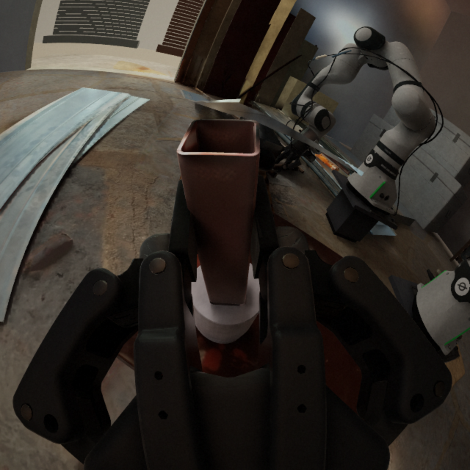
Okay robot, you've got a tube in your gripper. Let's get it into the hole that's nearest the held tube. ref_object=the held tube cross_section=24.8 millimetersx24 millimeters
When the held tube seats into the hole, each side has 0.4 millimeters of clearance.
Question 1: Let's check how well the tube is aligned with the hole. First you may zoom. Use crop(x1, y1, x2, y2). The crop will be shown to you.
crop(140, 180, 300, 340)
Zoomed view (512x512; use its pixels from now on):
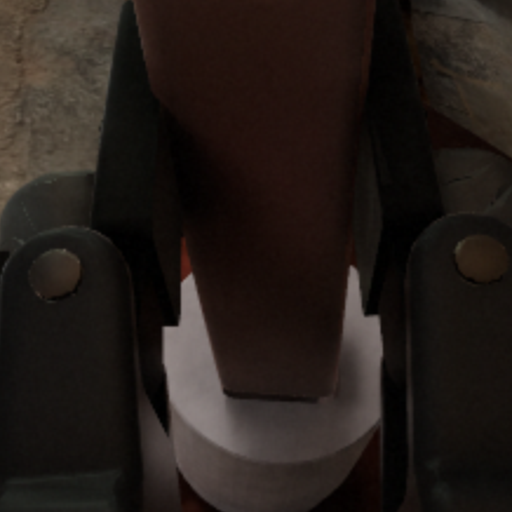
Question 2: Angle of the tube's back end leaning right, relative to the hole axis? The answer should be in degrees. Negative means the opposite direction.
-6
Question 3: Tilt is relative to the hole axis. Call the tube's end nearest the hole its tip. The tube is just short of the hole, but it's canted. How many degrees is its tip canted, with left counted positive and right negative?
-6°
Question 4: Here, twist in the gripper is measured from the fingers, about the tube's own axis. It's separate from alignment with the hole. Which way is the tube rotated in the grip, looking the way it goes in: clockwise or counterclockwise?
clockwise
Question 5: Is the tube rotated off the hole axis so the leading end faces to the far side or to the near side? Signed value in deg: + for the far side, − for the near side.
1
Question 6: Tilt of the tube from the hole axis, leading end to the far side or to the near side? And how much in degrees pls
Far side, 1°
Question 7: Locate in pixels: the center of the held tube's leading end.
[281, 340]
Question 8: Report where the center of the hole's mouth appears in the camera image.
[281, 345]
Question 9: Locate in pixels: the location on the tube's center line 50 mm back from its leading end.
[274, 200]
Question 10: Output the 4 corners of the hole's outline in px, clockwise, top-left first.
[227, 289], [338, 296], [339, 404], [219, 397]
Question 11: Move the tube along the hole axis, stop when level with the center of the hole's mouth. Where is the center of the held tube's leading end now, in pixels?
[280, 345]
